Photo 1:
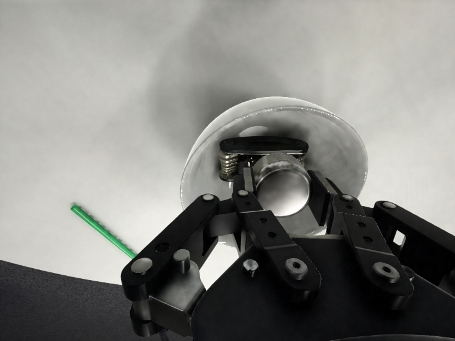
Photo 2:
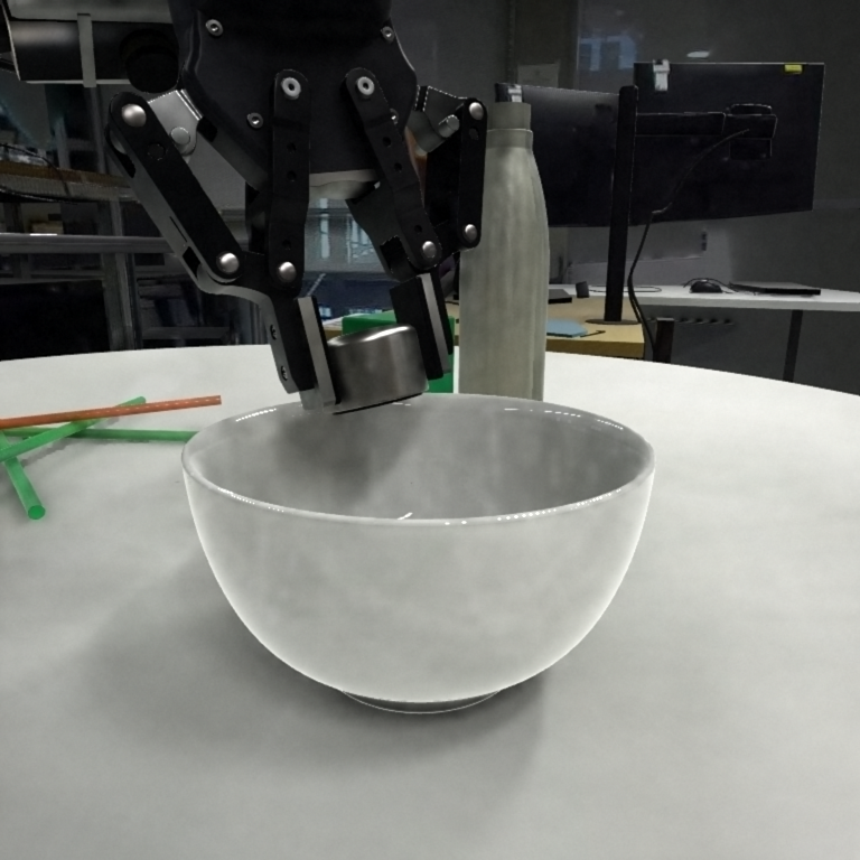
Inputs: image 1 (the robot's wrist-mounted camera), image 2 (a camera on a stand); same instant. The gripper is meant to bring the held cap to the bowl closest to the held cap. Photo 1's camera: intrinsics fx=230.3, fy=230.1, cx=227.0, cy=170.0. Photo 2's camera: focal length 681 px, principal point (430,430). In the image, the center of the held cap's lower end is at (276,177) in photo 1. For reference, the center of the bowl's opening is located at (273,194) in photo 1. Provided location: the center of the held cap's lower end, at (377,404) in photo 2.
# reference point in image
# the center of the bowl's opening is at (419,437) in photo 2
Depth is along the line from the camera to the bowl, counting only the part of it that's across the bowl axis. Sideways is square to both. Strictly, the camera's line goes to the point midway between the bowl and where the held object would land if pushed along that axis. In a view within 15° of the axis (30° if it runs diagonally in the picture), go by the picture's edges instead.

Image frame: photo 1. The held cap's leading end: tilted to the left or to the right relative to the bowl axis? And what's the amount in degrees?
1° right
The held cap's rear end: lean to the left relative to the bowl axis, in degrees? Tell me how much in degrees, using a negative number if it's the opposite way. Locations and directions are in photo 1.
1
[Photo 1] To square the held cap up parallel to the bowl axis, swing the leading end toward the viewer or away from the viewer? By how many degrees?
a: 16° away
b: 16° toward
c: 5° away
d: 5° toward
b
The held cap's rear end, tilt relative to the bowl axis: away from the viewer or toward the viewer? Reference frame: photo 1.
toward
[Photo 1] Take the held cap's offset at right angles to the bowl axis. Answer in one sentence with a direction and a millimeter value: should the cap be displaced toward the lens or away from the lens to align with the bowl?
It should be displaced 24.0 mm away from the lens.
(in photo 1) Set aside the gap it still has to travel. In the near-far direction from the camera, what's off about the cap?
It's too near the camera.
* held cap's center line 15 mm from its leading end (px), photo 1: (280,186)
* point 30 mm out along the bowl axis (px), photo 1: (283,223)
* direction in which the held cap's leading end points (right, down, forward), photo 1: [0.03, -0.39, 0.92]
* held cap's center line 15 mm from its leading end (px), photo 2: (368,364)
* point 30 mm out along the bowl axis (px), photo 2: (419,349)
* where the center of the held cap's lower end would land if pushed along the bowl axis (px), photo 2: (377,423)
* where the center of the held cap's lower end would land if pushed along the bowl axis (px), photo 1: (274,171)
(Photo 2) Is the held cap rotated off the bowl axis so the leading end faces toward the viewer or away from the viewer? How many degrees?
10° toward
